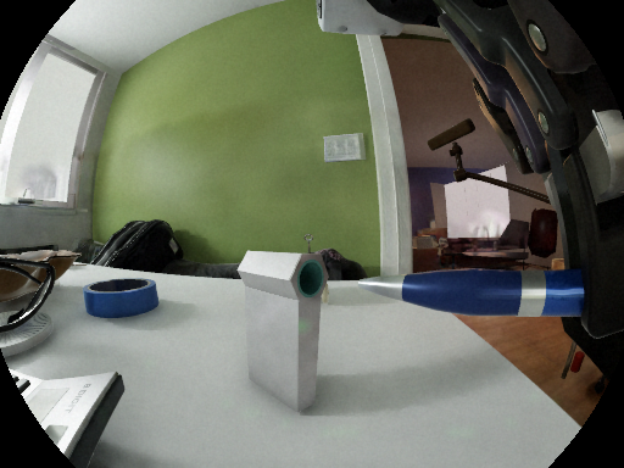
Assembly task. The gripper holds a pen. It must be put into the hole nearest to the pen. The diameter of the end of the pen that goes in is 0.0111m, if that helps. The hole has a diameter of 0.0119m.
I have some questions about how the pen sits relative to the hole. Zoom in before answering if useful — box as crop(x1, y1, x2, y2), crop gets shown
crop(230, 160, 490, 420)
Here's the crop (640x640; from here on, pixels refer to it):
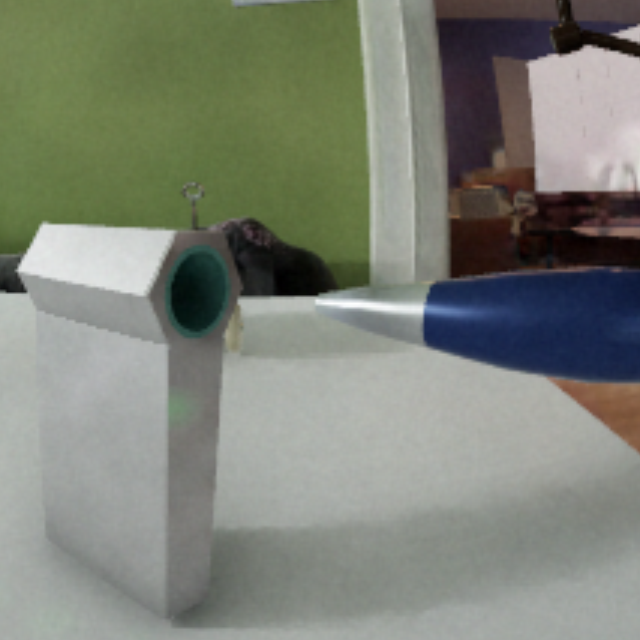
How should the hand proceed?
Shift the pen 0.8 mm away from the camera. Then push it straight in.
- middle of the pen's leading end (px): (319, 303)
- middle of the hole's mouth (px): (199, 291)
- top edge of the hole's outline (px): (205, 251)
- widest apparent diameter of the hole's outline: 80 px
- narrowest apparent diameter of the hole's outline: 55 px
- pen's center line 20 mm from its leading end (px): (477, 318)
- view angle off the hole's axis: 48°
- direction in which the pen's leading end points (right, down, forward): [-0.73, 0.03, 0.68]
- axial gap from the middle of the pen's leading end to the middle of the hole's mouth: 20.8 mm
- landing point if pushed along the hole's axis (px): (196, 288)
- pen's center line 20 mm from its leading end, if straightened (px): (478, 317)
